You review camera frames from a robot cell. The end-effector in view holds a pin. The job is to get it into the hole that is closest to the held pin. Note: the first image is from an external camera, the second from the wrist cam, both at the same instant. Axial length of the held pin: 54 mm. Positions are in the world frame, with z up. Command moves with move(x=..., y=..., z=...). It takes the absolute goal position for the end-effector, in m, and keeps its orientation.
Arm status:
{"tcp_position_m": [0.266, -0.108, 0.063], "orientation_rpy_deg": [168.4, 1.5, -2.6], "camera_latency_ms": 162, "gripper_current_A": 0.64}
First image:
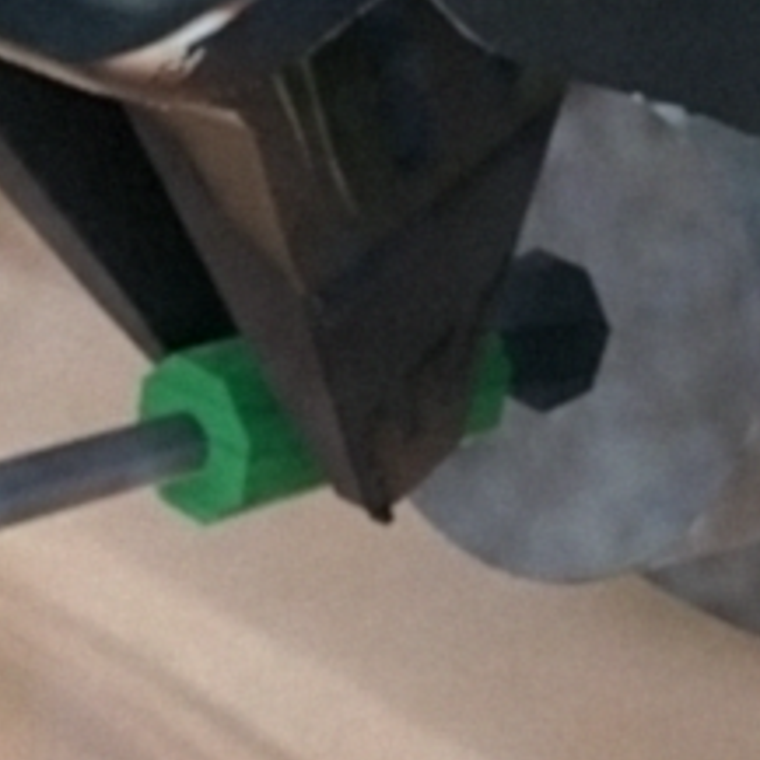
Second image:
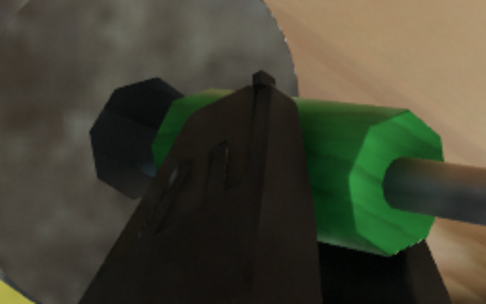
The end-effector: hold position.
move(x=0.266, y=-0.108, z=0.063)
